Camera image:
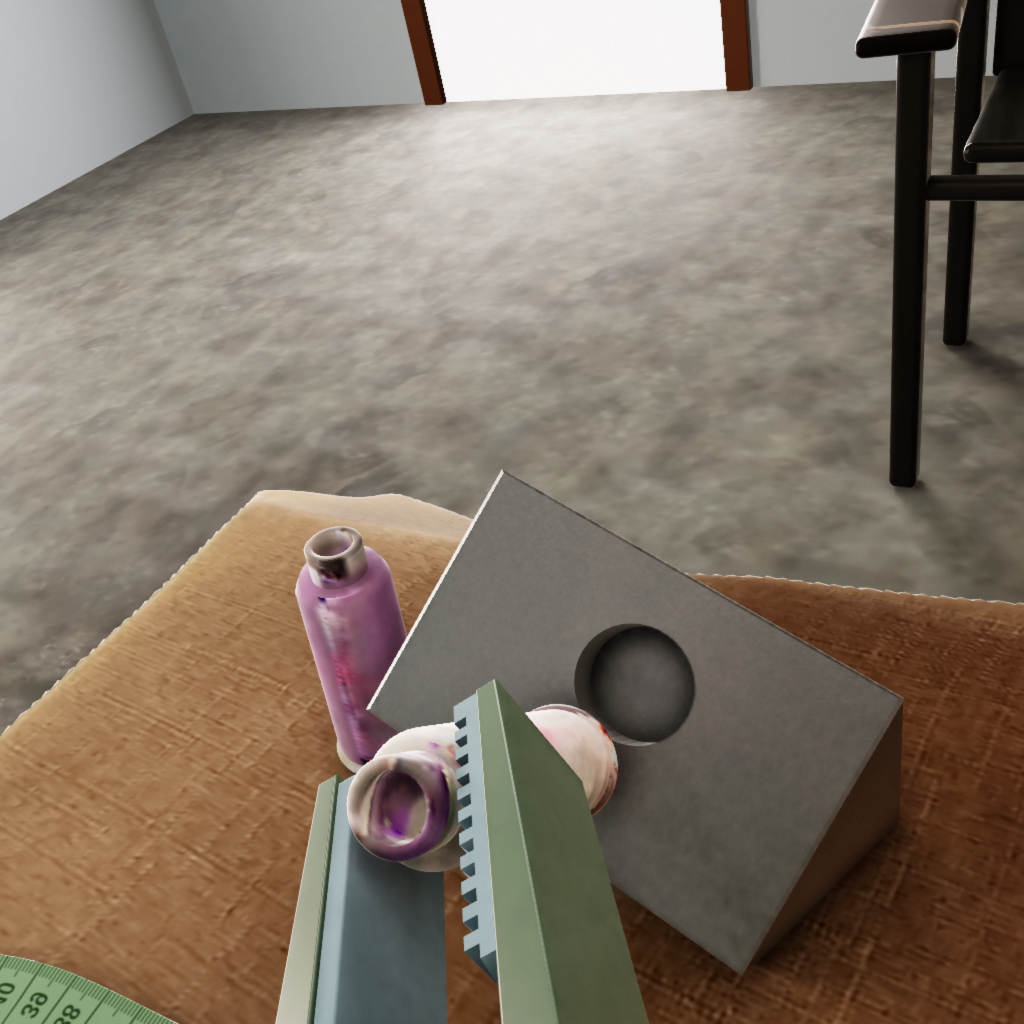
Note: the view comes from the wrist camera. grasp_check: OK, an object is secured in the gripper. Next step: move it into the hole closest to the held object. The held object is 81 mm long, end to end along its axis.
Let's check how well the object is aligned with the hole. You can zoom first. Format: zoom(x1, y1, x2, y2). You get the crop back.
zoom(360, 430, 880, 950)
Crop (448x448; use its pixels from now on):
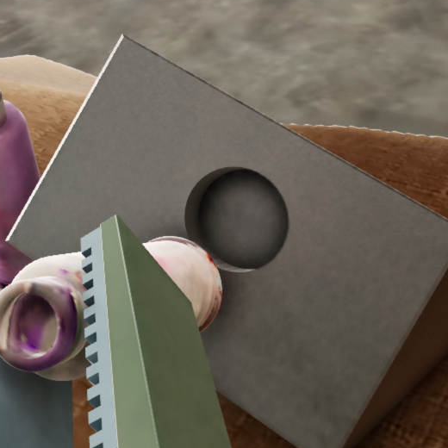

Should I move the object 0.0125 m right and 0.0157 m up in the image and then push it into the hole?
Yes. It's already straight, so go ahead.
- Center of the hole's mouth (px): (235, 218)
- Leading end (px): (173, 287)
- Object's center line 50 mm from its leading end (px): (96, 301)
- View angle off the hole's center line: 13°

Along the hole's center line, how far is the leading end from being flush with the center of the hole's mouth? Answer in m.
Hard to tell when looking along the axis: about 0.0000 to 0.0180 m. A side view would help.
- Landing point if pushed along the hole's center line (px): (186, 283)
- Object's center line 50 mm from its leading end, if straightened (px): (96, 306)
